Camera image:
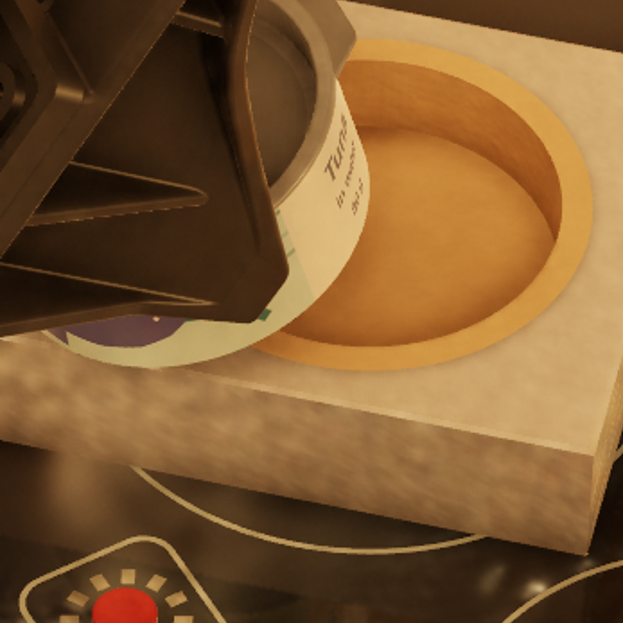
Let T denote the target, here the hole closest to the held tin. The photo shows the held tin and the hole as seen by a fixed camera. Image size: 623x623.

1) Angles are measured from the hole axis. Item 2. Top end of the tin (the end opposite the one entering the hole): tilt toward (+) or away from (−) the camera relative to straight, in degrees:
4°
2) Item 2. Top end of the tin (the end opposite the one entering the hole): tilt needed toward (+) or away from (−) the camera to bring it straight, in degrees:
-4°
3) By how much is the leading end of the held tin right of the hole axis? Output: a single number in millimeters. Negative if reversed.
-31
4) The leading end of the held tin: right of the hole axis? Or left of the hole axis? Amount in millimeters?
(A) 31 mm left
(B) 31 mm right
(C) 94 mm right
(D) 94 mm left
A
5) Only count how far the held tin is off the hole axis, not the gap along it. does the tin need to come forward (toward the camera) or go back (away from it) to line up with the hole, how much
back, 11 mm
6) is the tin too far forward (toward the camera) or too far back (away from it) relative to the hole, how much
too far forward, 11 mm
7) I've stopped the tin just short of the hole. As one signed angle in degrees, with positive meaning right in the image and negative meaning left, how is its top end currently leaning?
-14°
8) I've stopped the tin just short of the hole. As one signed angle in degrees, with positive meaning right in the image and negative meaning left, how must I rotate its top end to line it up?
14°
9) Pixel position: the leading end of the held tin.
(184, 214)
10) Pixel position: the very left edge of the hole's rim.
(170, 199)
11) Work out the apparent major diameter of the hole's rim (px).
391
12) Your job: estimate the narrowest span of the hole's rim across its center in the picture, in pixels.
286
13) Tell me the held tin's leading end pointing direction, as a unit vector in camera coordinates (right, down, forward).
[0.17, 0.56, 0.81]
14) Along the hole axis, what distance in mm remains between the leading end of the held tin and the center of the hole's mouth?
9 mm
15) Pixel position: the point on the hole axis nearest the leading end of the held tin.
(367, 165)
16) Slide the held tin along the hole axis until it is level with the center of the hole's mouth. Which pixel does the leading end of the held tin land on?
(185, 248)
